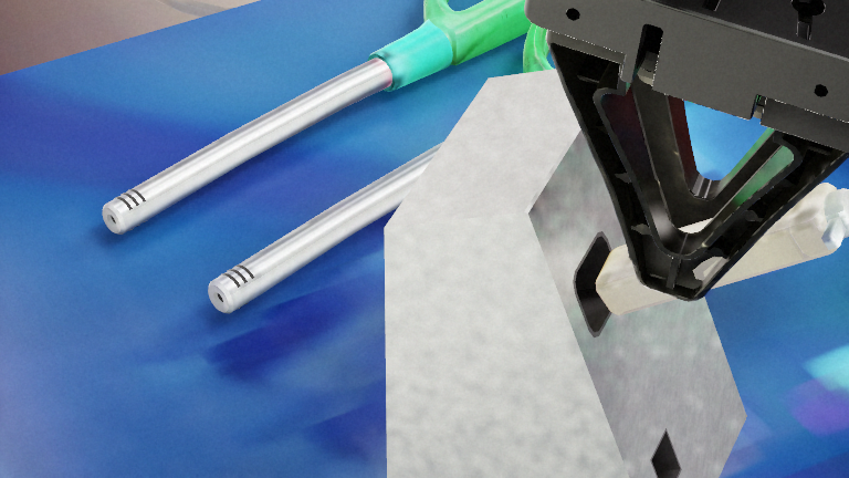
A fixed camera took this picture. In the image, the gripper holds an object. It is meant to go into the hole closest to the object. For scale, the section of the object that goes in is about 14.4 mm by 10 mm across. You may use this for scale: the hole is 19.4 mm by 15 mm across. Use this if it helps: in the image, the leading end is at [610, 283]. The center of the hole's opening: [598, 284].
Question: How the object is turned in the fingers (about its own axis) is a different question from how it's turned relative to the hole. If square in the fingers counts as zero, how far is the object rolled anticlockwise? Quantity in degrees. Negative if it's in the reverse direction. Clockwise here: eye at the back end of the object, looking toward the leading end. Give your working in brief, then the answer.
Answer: Across its leading end, its midline runs from [599, 266] to [621, 300]
Square in the fingers, that would run from [599, 267] to [621, 300]
So it's rolled about 1° clockwise
Answer: -1
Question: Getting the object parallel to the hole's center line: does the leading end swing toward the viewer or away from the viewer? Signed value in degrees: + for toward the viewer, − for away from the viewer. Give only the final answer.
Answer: 7
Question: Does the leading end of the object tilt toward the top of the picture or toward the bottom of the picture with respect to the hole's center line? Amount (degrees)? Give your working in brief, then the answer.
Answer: Leading end at [610, 283]
50 mm back along its center line: [812, 222]
If it were straight, that would be at [832, 263]
The difference has a component of 41.9 px toward the top of the picture
At about 4.96 px/mm, that's 41.9 / 4.96 = 8.4 mm
Its back end leans asin(8.4 / 50) = 10° that way, so its leading end points toward the bottom of the picture
Answer: down, 10°
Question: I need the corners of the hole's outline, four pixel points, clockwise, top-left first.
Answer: [601, 229], [623, 287], [594, 339], [572, 280]
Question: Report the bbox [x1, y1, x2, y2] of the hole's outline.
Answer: [572, 229, 623, 339]
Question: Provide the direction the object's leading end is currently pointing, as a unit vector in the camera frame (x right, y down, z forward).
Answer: [-0.77, 0.26, 0.58]
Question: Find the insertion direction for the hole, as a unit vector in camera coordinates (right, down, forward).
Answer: [-0.87, 0.09, 0.49]
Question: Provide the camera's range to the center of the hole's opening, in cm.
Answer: 56.9 cm
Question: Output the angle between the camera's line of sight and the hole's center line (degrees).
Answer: 64°
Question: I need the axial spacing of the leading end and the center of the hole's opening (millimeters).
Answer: 2.8 mm
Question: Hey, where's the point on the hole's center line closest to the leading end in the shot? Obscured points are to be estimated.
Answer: [610, 283]
